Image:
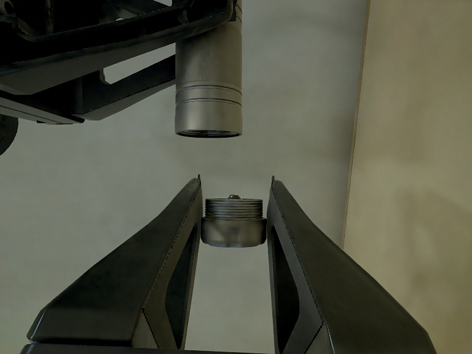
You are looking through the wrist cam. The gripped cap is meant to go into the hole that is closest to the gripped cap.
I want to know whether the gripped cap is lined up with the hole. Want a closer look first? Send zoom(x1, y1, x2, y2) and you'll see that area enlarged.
zoom(120, 50, 330, 260)
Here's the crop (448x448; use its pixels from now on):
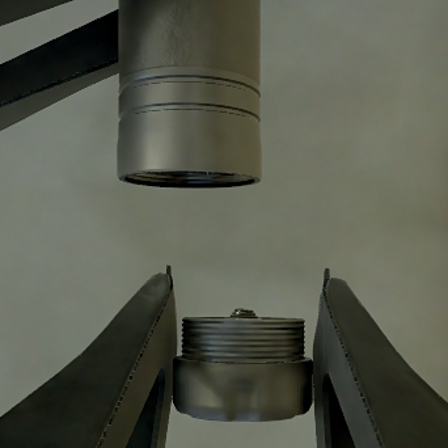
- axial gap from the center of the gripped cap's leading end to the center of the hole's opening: 23.9 mm
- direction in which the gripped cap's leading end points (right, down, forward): [0.01, -1.00, 0.06]
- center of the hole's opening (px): [190, 180]
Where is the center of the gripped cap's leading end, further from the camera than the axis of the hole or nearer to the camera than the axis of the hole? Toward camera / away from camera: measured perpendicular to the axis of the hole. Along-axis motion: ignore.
further
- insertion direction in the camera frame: [0.00, -1.00, -0.02]
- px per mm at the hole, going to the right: 5.4
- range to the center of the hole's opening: 11.6 cm
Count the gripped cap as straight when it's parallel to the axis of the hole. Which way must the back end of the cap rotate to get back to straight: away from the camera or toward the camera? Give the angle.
Away from the camera, 5°
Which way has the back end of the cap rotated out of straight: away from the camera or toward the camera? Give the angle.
Toward the camera, 5°
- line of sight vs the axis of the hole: 83°
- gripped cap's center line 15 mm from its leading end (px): [242, 387]
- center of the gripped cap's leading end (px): [243, 308]
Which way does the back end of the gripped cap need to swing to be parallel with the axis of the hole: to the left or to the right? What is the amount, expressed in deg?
right, 1°
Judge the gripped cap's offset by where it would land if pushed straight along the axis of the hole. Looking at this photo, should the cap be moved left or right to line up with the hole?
It should be moved left.
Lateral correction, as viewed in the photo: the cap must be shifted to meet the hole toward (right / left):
Left
